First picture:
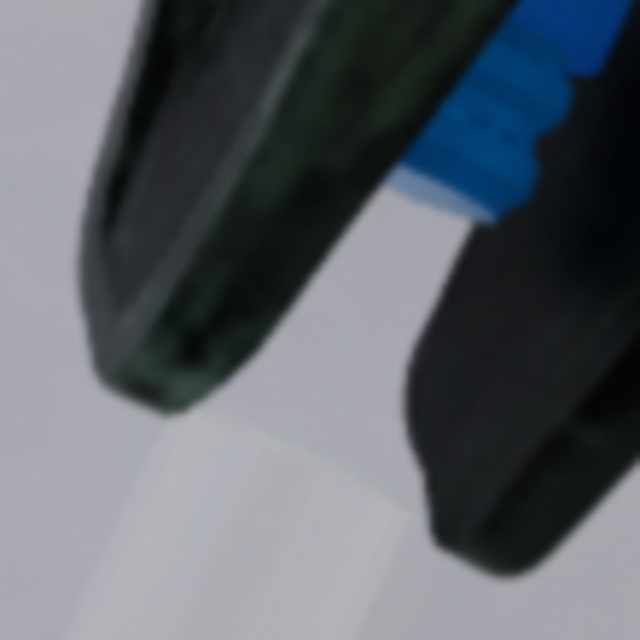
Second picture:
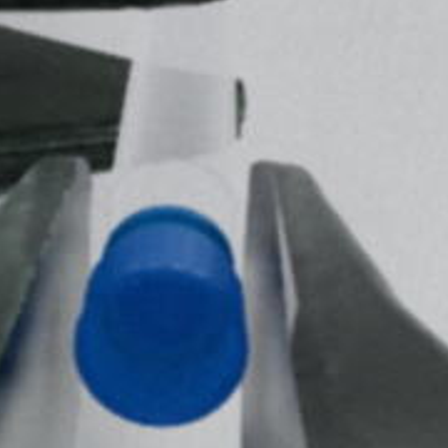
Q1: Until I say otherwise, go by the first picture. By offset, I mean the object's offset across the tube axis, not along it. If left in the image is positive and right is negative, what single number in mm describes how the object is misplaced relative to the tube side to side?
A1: +0.8 mm
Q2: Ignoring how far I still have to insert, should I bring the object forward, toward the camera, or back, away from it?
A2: I should bring it forward.
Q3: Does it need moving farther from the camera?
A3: No.
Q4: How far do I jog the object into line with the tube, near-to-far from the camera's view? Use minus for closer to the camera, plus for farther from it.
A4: -2.5 mm
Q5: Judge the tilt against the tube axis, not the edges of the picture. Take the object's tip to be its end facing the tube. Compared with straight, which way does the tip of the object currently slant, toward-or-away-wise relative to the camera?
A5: Toward the camera
